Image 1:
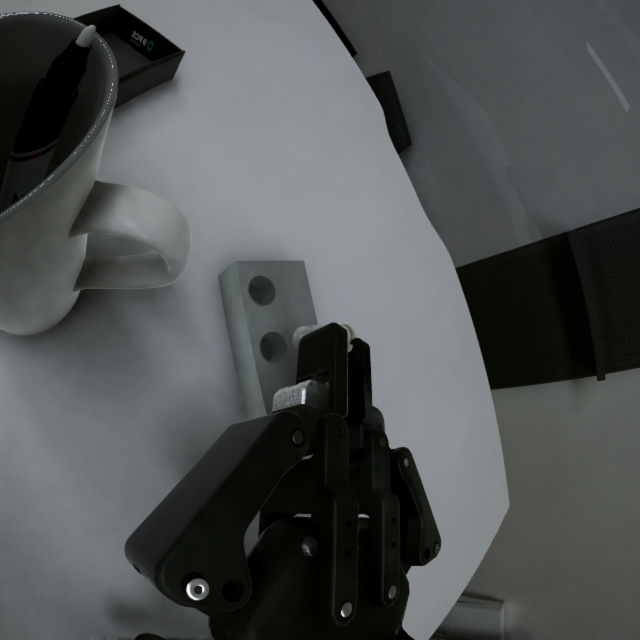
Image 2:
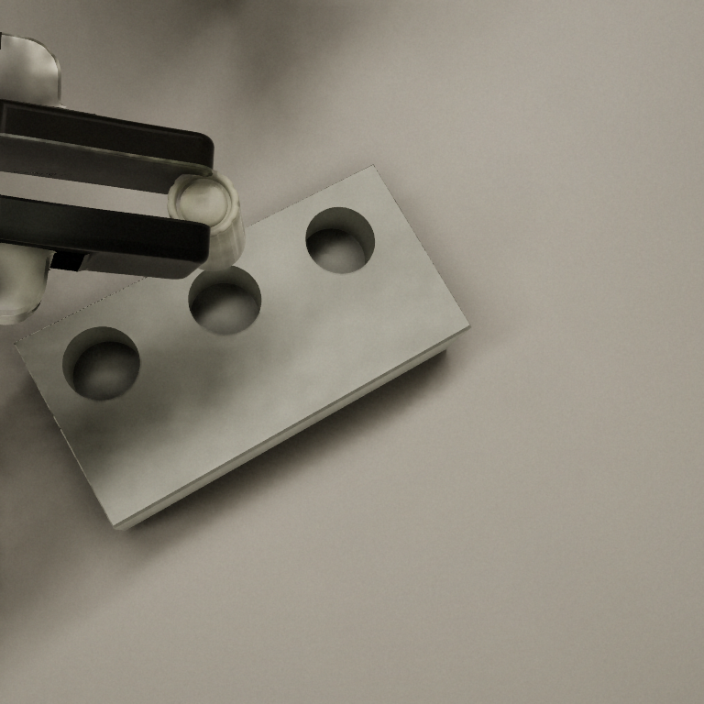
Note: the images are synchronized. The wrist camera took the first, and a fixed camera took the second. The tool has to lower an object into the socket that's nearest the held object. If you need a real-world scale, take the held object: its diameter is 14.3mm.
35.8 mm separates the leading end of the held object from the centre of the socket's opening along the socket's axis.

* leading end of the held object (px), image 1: (303, 341)
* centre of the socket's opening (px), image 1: (273, 347)
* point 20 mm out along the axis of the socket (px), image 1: (292, 342)
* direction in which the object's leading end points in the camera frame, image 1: [-0.68, 0.11, 0.73]
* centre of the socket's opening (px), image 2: (225, 299)
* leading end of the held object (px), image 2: (212, 239)
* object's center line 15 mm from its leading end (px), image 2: (207, 220)
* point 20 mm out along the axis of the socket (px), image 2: (225, 276)
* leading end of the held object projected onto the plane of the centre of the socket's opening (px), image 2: (213, 285)
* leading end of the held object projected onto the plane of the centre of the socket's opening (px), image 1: (267, 350)
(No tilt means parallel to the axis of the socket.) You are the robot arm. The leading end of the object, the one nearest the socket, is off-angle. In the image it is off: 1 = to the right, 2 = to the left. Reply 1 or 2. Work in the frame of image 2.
1
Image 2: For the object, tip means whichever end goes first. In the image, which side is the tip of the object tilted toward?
Right
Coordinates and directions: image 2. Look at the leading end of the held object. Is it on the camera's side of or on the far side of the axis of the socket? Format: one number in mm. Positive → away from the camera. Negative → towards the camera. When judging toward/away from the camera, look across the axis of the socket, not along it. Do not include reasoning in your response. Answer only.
3.6
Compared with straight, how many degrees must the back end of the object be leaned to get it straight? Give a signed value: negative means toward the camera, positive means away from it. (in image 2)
+5.1°
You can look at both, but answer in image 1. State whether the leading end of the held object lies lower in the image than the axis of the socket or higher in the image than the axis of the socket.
lower
